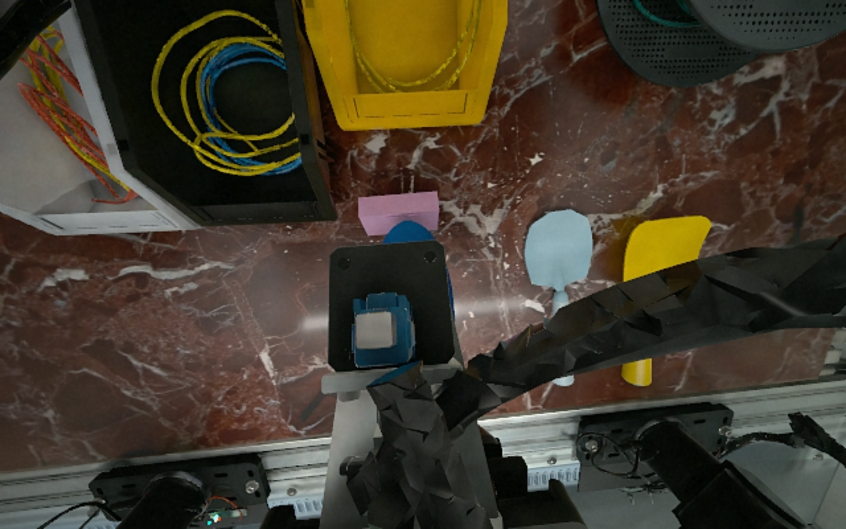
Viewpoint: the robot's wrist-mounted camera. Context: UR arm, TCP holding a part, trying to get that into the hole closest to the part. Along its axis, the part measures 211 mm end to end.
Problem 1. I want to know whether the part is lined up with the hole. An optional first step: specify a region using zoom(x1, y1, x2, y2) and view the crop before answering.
zoom(350, 150, 490, 290)
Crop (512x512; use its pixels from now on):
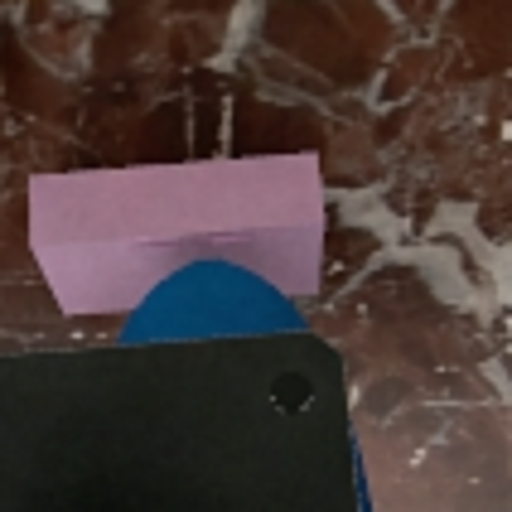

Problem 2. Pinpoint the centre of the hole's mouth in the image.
(204, 241)

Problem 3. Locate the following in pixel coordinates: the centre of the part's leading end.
(208, 260)

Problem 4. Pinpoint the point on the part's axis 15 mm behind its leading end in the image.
(211, 319)

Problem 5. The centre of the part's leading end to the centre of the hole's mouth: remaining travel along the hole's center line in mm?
5 mm

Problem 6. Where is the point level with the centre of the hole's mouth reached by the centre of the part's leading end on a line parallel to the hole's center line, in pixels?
(206, 241)

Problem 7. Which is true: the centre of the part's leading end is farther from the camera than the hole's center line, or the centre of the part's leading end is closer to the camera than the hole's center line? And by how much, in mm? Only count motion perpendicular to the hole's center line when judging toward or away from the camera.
Can't tell exactly from this view: probably between 5 mm closer and 5 mm farther. I'd look again from closer, or from another side.
